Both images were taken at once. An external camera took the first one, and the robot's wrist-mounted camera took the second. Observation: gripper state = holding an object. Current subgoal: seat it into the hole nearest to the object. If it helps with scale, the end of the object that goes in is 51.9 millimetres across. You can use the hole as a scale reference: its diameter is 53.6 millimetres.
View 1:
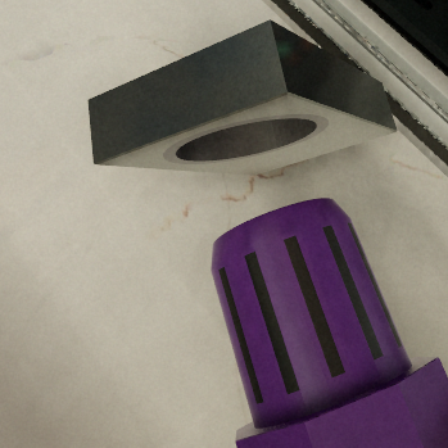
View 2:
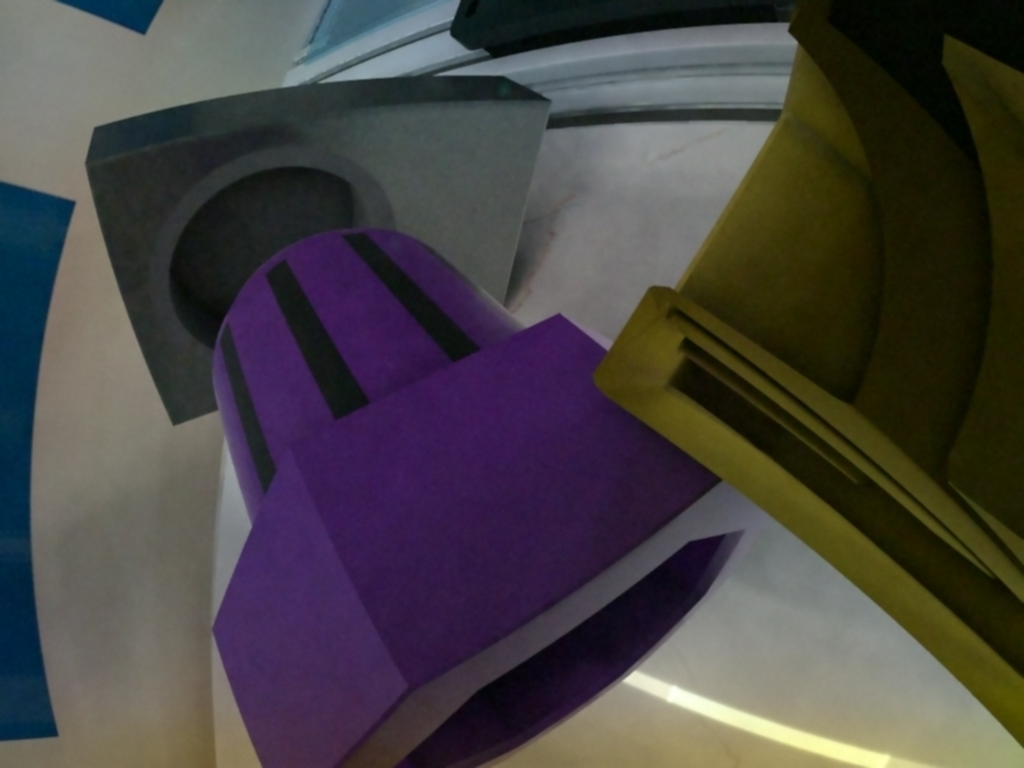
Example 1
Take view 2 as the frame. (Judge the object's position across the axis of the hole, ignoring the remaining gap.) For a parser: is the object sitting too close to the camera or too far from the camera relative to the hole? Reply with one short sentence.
It is too close to the camera.
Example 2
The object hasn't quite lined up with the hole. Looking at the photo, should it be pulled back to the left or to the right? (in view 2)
It should be pulled back to the left.
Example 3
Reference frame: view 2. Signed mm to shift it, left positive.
4.5 mm
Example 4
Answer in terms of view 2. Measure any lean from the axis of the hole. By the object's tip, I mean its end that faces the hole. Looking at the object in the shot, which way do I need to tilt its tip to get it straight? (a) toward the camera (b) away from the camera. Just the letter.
a
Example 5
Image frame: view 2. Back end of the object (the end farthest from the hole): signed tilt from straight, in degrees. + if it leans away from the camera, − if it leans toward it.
-10°
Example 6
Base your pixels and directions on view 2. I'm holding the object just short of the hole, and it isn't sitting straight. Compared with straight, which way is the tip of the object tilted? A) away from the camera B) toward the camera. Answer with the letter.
A
